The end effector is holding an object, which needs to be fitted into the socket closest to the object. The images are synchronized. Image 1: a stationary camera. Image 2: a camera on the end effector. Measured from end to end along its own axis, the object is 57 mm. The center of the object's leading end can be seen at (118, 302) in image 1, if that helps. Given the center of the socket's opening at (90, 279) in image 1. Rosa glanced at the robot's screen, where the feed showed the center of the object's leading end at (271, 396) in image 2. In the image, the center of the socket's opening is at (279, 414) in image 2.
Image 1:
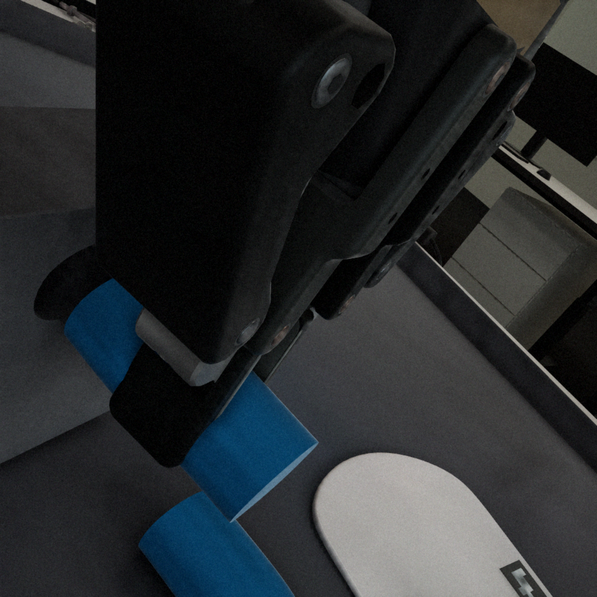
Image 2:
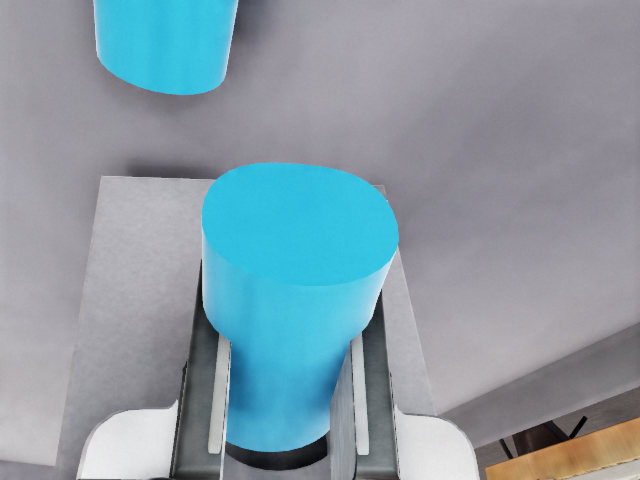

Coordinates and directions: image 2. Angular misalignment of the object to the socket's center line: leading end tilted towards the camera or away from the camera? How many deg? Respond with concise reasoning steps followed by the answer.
If it were straight, the object would be seen about 21° from end-on
It's seen about 26° from end-on
Its back end leans 26 - 21 = 5° away from the camera, so its leading end points towards the camera
Answer: towards, 5°
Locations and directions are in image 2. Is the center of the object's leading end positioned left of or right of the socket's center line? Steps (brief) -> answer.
Leading end at (271, 396), socket at (279, 414)
Gap along the axis ≈ 8.1 mm
Pushed straight in, it lands at (267, 409)
Its miss has a component of 12.9 px left
Scale that way ≈ 4.34 px/mm
Offset = 12.9 / 4.34 = 3.0 mm
Answer: left
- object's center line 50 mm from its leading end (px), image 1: (252, 458)
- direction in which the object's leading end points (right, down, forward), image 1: [-0.67, -0.71, 0.22]
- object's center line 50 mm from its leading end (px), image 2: (305, 252)
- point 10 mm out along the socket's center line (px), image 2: (285, 398)
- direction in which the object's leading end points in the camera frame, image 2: [-0.17, 0.65, 0.74]
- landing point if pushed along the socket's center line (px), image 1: (97, 281)
